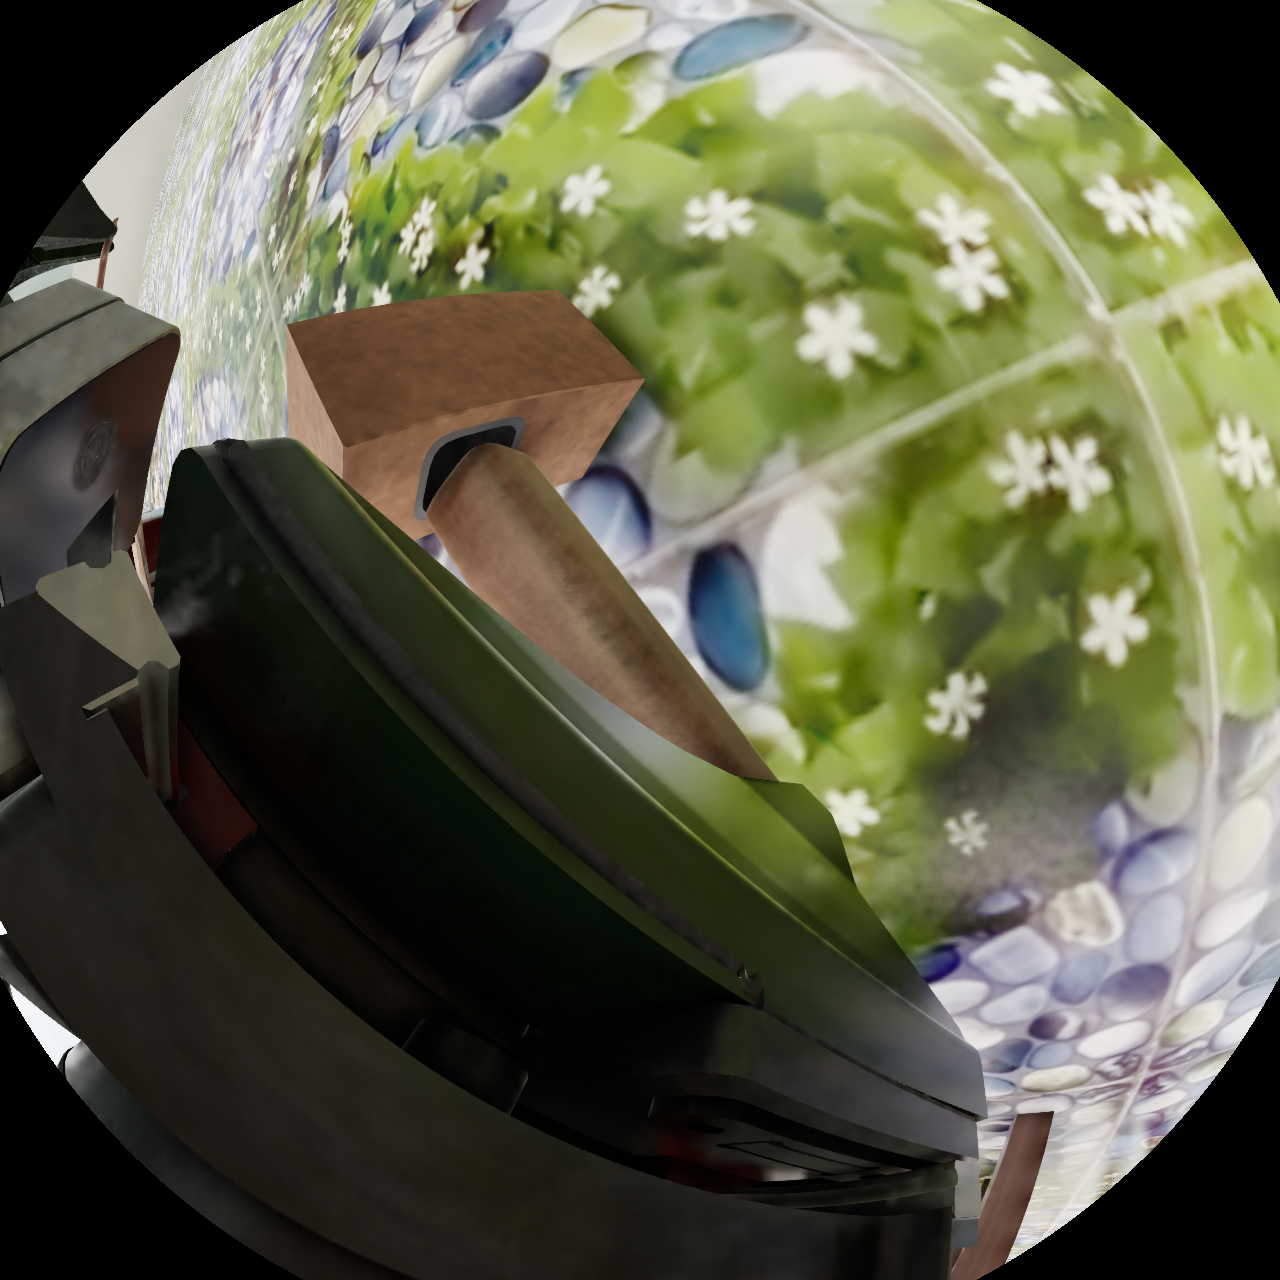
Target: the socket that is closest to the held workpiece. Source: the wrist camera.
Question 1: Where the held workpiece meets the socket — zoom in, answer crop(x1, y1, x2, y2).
crop(320, 390, 850, 920)
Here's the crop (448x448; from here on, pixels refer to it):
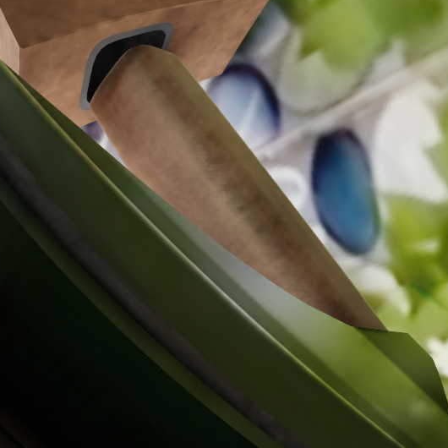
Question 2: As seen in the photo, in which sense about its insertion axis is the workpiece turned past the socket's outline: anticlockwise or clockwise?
clockwise
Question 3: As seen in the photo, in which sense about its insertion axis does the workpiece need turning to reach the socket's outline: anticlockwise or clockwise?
anticlockwise
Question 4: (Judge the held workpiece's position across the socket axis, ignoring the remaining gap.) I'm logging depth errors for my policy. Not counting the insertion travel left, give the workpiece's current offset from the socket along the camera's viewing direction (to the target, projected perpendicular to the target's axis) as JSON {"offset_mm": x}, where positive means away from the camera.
{"offset_mm": 4.2}
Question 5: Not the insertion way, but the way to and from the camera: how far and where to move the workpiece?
4.2 mm closer to the camera
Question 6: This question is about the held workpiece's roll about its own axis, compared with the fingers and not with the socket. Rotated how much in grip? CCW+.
-4°
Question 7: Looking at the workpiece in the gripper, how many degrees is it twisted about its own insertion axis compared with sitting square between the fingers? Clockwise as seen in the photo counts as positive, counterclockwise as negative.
4°
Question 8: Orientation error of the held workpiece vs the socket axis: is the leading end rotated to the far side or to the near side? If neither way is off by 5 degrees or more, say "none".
far side
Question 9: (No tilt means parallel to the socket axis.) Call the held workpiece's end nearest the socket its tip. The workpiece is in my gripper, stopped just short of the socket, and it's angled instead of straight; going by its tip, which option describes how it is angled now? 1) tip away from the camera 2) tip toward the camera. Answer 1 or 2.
1
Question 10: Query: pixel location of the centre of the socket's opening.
(125, 67)
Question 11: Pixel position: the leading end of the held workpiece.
(130, 76)
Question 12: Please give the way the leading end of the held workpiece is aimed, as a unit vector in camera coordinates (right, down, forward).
[-0.59, -0.79, 0.17]
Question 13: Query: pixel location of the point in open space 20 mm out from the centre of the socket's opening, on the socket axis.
(155, 112)
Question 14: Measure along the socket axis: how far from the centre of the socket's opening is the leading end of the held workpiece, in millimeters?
1.8 mm
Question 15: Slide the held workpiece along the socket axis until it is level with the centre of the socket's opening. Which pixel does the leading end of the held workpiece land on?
(127, 73)
